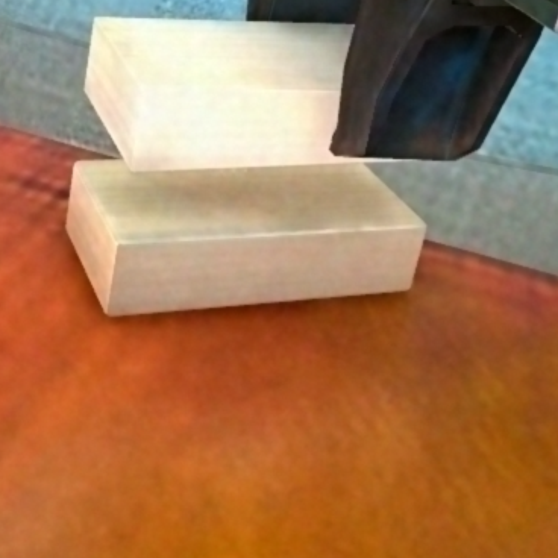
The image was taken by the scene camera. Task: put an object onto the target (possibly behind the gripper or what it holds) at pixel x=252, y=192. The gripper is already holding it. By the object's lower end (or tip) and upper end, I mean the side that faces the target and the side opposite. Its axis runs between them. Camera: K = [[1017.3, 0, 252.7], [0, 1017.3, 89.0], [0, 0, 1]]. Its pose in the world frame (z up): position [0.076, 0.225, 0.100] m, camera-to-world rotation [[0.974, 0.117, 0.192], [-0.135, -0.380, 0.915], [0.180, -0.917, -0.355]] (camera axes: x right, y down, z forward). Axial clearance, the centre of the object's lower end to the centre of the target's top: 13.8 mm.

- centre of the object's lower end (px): (266, 125)
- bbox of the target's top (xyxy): [71, 153, 432, 244]
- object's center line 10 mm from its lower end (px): (277, 75)
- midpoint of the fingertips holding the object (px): (353, 109)
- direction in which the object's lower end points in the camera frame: [-0.19, 0.89, 0.40]
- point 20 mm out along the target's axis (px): (272, 94)
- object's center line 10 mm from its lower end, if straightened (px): (276, 74)
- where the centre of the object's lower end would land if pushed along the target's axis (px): (252, 192)
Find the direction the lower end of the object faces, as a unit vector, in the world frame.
[-0.01, 0.05, -1.00]
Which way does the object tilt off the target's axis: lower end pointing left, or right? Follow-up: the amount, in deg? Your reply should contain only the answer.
1 deg left
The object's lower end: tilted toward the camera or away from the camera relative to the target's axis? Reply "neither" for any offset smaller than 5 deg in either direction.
neither
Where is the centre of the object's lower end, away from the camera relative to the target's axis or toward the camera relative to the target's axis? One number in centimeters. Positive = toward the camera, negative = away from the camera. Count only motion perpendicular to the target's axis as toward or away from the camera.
-0.01
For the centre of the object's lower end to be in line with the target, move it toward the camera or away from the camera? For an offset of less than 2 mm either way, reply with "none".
none
